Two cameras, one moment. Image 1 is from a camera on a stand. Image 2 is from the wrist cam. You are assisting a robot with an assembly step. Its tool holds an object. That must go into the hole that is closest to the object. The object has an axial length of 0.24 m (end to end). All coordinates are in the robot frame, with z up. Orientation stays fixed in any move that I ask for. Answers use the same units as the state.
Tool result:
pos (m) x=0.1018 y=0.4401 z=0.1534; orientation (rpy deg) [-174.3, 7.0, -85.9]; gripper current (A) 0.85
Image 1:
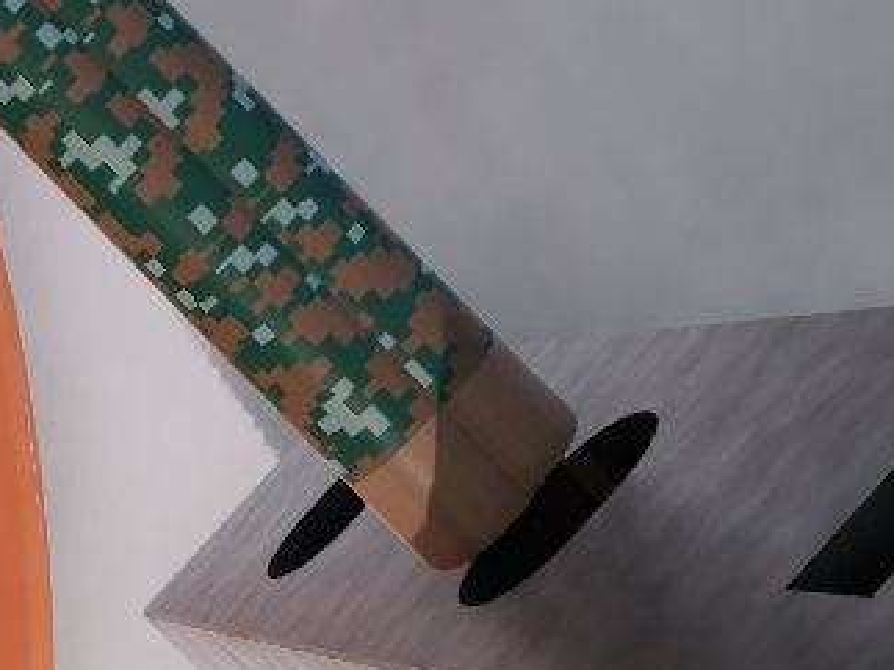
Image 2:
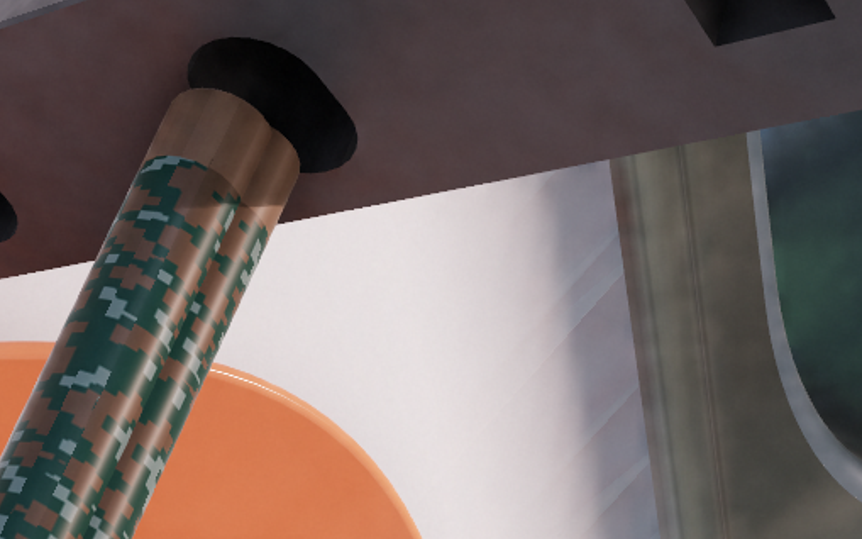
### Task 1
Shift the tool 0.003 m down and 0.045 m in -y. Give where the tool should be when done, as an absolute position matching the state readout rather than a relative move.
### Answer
x=0.1018 y=0.3951 z=0.1504
